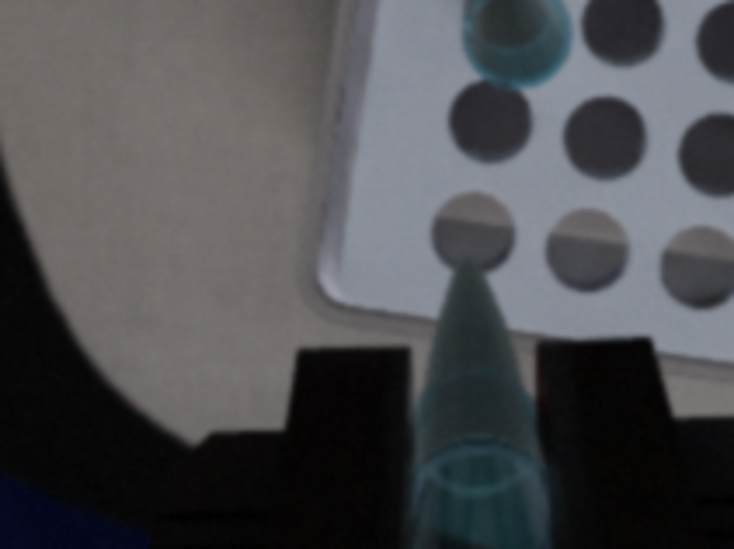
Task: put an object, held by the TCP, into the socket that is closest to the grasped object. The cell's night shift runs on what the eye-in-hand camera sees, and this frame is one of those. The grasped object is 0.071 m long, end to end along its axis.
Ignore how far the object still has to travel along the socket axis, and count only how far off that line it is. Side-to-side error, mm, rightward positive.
-1.1 mm

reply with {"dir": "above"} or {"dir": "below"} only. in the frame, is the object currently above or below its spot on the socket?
{"dir": "above"}

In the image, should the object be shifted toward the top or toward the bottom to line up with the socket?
Toward the bottom
